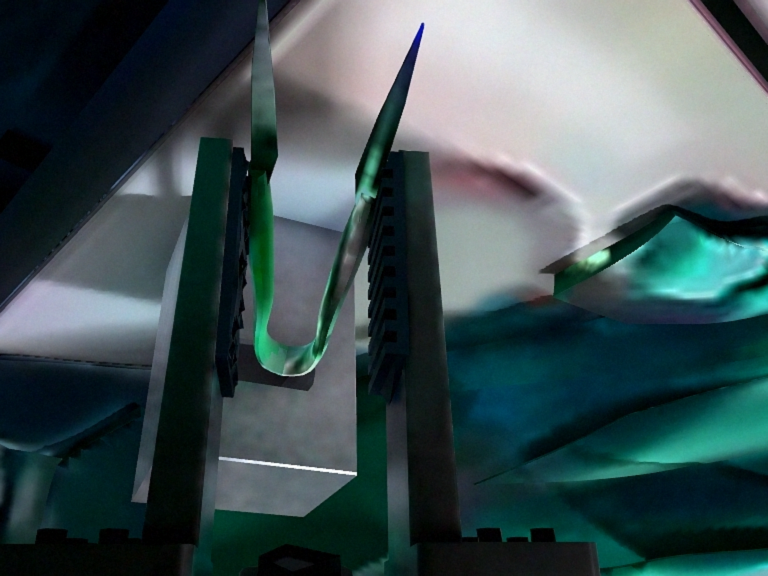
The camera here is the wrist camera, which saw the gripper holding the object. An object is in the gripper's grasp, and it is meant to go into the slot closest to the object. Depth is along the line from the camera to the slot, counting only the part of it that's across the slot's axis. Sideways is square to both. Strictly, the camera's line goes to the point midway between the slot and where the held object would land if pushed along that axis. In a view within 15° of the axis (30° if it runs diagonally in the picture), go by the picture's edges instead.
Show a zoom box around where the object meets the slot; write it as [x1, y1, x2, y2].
[200, 170, 500, 470]
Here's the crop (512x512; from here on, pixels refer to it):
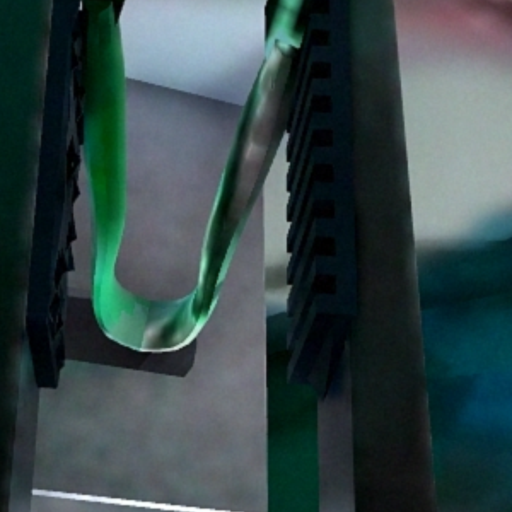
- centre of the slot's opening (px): [121, 331]
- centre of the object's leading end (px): [146, 329]
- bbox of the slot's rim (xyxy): [41, 287, 197, 375]
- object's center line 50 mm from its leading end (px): [175, 147]
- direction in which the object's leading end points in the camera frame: [-0.18, 0.56, 0.81]
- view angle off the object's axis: 28°
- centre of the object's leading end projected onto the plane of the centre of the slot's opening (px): [142, 335]
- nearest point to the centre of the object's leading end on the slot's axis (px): [125, 325]
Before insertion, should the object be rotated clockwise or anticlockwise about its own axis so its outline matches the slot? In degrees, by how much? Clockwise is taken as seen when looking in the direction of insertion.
anticlockwise, 8°
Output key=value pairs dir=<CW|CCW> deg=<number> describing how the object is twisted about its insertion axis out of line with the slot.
dir=CW deg=8
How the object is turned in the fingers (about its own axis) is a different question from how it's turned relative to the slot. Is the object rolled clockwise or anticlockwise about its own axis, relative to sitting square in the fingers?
clockwise
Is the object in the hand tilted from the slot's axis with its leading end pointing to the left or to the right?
right
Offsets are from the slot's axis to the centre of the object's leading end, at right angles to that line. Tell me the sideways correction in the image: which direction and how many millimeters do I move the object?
Left, 3 mm
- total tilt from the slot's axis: 14°
